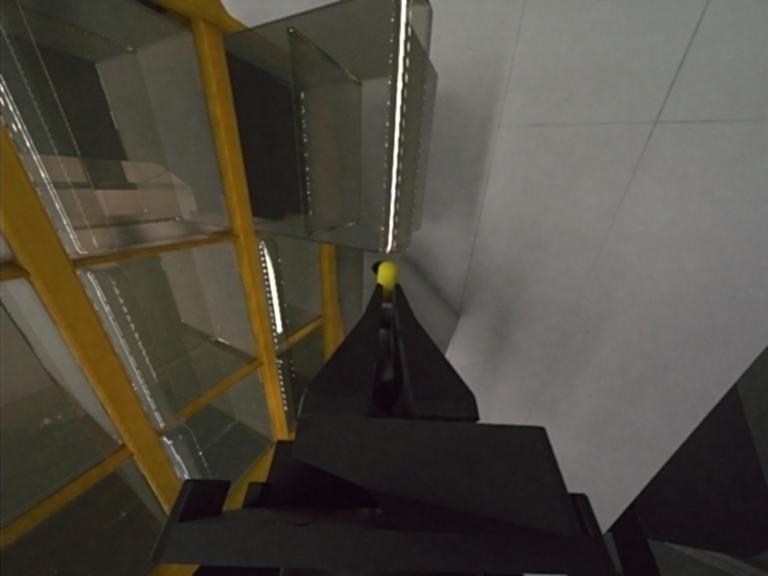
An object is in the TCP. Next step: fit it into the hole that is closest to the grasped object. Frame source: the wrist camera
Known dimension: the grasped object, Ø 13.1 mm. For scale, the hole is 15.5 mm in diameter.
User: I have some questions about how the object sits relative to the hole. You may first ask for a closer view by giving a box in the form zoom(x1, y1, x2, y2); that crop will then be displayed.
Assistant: zoom(320, 240, 430, 350)
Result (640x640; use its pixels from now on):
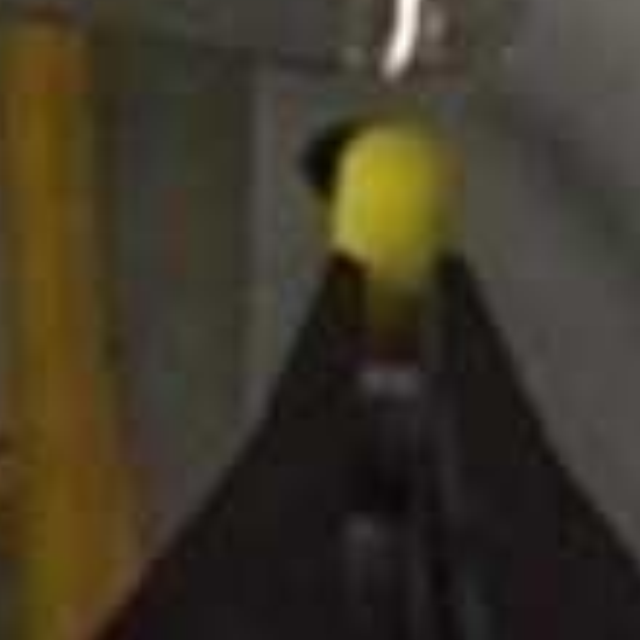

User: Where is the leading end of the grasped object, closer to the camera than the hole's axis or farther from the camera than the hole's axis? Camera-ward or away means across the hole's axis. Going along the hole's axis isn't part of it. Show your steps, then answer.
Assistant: Leading end at (388,323), hole at (383,453)
Gap along the axis ≈ 18.1 mm
Pushed straight in, it lands at (381,433)
Its miss has a component of 20.5 px farther from the camera
Scale that way ≈ 7.15 px/mm
Offset = 20.5 / 7.15 = 2.9 mm
Answer: farther

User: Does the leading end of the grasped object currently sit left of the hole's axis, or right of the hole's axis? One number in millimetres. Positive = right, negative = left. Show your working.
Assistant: Leading end at (388,323), hole at (383,453)
Gap along the axis ≈ 18.1 mm
Pushed straight in, it lands at (381,433)
Its miss has a component of 3.1 px left
Scale that way ≈ 8.97 px/mm
Offset = 3.1 / 8.97 = 0.3 mm
Answer: -0.3

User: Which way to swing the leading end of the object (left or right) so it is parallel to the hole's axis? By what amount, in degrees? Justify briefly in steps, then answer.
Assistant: Leading end at (388,323)
20 mm back along its center line: (397,175)
If it were straight, that would be at (398,177)
The difference has a component of 0.9 px left
At about 10.8 px/mm, that's 0.9 / 10.8 = 0.1 mm
Its back end leans asin(0.1 / 20) = 0° that way
Answer: 0 degrees

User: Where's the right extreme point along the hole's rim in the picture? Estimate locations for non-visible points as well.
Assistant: (453,458)

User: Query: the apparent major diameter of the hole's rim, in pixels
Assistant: 138 px

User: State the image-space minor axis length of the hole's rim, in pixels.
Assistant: 112 px

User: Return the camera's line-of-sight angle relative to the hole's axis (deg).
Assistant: 37 degrees

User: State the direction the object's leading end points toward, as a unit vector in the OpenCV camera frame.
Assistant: [-0.03, 0.71, 0.70]
